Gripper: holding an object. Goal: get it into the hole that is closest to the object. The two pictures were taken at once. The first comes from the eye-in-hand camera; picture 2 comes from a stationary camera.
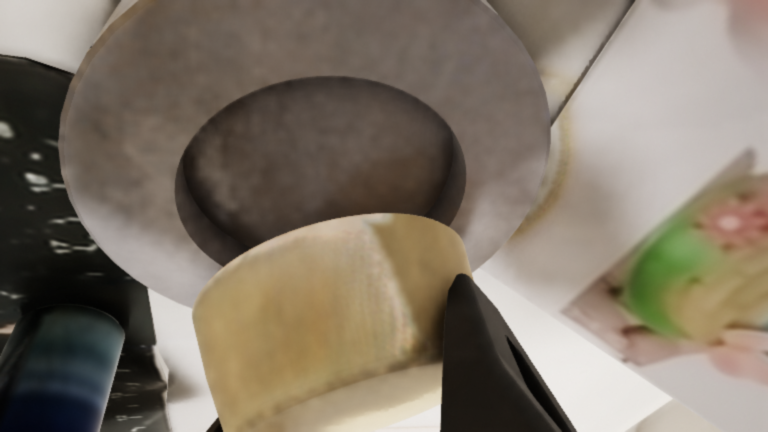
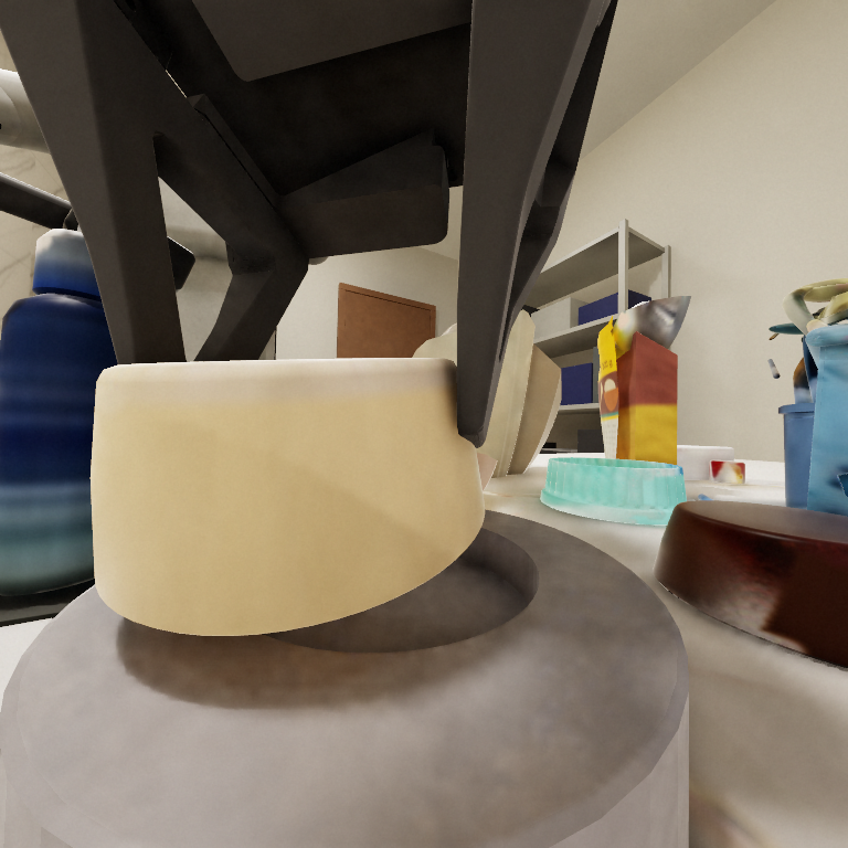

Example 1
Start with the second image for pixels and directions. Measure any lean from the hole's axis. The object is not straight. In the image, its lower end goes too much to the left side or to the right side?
right
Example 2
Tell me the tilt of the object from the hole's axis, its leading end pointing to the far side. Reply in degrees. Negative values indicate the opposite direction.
+11
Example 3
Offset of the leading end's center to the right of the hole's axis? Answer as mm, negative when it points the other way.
-14.4
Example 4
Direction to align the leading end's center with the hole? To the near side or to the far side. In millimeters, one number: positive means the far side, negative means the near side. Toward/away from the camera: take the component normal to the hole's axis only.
+7.9
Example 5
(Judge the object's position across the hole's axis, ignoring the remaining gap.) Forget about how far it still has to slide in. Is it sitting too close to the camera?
Yes
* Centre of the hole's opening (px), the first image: [328, 205]
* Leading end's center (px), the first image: [337, 293]
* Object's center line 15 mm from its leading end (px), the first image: [352, 351]
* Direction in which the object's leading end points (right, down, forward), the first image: [-0.28, -0.79, 0.54]
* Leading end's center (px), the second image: [322, 502]
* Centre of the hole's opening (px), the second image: [387, 552]
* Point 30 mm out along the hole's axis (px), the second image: [390, 426]
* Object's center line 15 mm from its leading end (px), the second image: [315, 430]
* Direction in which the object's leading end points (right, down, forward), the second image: [0.03, 0.98, 0.19]
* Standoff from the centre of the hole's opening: 14.0 mm
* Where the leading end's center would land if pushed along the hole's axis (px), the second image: [320, 571]
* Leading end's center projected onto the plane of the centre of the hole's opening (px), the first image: [332, 249]
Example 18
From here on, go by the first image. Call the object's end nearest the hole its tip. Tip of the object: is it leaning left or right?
Left.
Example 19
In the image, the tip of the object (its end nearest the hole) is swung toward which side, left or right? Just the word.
left
